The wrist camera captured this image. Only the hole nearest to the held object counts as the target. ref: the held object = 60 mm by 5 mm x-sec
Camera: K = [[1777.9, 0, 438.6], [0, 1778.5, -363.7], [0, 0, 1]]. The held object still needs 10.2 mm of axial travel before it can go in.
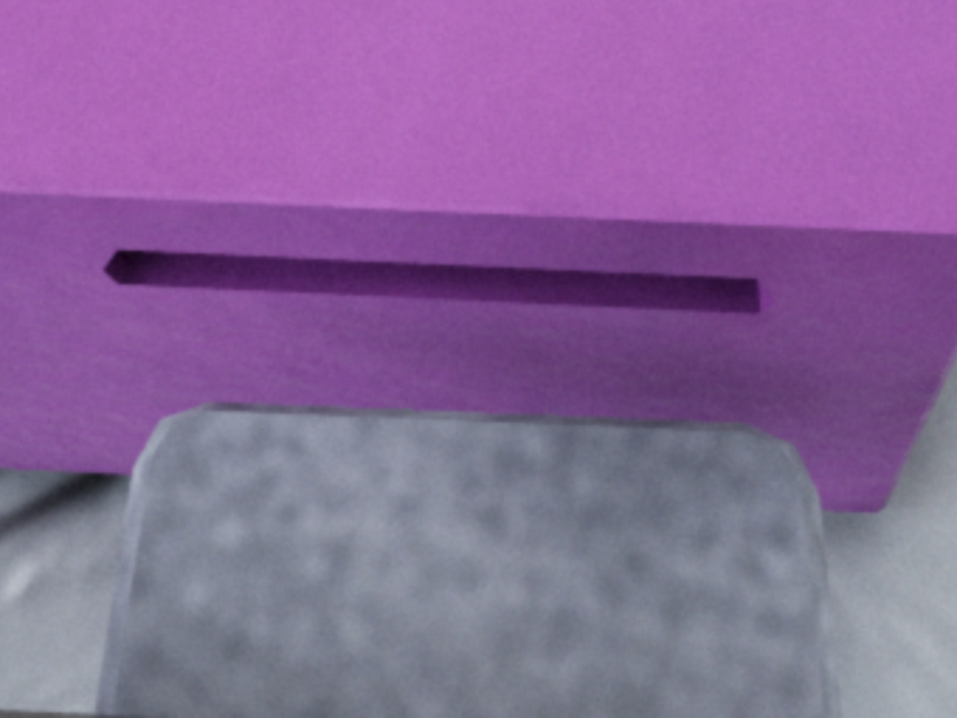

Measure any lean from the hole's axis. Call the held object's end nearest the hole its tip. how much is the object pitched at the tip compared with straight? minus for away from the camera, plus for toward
-2°
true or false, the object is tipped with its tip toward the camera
false
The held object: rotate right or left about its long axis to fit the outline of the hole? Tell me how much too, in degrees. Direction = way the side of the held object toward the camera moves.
0°
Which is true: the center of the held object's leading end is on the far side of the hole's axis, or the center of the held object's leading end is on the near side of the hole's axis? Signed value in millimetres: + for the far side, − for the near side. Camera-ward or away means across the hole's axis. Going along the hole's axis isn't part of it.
3.5
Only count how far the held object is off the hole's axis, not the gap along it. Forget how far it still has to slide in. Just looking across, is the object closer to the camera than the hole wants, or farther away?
farther away
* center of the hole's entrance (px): (435, 281)
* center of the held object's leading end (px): (475, 411)
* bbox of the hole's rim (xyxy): [95, 248, 778, 314]
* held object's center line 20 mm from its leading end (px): (468, 659)
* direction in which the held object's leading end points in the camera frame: [0.04, -0.70, 0.71]
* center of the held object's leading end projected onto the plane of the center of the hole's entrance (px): (480, 300)
